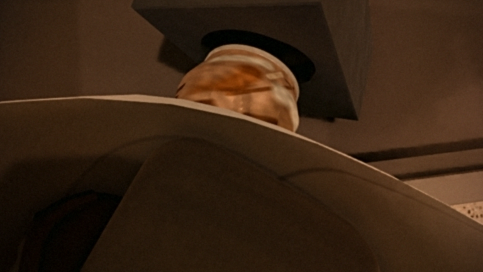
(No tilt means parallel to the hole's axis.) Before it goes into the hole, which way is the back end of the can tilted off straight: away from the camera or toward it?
The back end is tilted 19° toward the camera.
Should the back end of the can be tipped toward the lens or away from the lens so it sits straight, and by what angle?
Away from the lens, 19°
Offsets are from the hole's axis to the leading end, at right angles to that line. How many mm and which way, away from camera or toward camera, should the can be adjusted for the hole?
3.3 mm away from the camera.
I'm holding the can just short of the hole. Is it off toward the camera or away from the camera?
It's off toward the camera.
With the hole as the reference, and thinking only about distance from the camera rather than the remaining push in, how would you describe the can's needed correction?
Further from the camera
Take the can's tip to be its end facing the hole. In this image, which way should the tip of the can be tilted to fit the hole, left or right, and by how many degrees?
Left, 7 degrees
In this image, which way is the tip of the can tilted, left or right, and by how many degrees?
Right, 7 degrees
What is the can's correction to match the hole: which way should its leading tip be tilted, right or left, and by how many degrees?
Left, 7 degrees
